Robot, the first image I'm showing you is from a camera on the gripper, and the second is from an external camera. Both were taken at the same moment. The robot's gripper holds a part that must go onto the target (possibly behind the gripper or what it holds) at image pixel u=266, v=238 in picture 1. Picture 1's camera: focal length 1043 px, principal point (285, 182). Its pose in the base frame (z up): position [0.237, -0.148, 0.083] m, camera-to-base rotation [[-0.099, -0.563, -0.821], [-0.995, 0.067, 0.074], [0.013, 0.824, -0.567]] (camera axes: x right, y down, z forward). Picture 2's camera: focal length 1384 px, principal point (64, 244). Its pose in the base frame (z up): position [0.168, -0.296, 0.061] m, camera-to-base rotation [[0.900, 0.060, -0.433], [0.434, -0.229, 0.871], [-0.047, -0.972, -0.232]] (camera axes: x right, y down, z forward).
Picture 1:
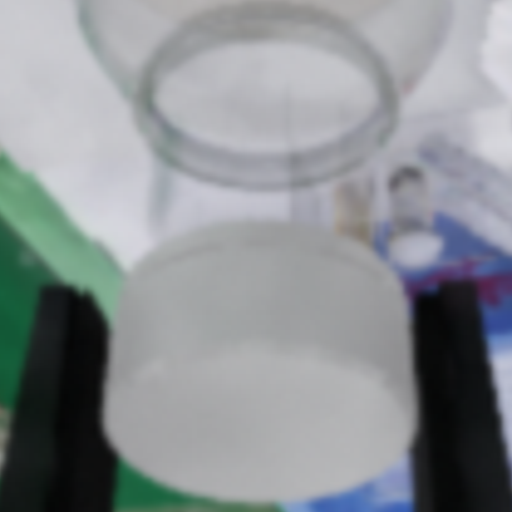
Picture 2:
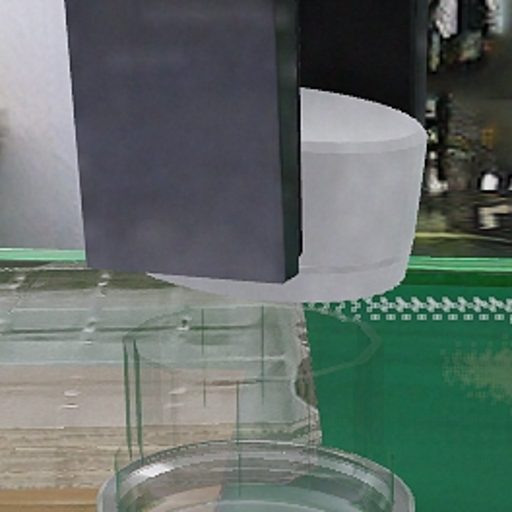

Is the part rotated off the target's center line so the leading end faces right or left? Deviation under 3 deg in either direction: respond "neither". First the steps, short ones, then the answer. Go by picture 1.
Leading end at (262, 311)
10 mm back along its center line: (261, 376)
If it were straight, that would be at (262, 381)
The difference has a component of 1.3 px left
At about 7.87 px/mm, that's 1.3 / 7.87 = 0.2 mm
Its tail end leans asin(0.2 / 10) = 1° that way, so its leading end points right
Answer: neither
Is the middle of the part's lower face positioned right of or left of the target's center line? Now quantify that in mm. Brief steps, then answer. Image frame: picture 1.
Leading end at (262, 311), target at (266, 238)
Gap along the axis ≈ 11.4 mm
Pushed straight on, it lands at (262, 238)
Its miss has a component of 3.9 px left
Scale that way ≈ 7.18 px/mm
Offset = 3.9 / 7.18 = 0.5 mm
Answer: left, 0.5 mm
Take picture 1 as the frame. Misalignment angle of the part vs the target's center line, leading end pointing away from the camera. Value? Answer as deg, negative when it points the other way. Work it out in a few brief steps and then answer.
If it were straight, the part would be seen about 63° from end-on
It's seen about 55° from end-on
Its tail end leans 63 - 55 = 8° toward the camera, so its leading end points away from the camera
Answer: 8
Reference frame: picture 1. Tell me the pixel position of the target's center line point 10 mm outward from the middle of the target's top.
(266, 302)
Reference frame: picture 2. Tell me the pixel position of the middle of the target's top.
(250, 339)
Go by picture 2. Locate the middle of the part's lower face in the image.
(251, 251)
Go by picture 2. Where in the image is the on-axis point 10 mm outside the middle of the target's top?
(249, 263)
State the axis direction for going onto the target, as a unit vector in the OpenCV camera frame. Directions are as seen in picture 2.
[0.05, 0.97, 0.23]
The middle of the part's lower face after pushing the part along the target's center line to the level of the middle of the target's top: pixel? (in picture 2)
(253, 338)
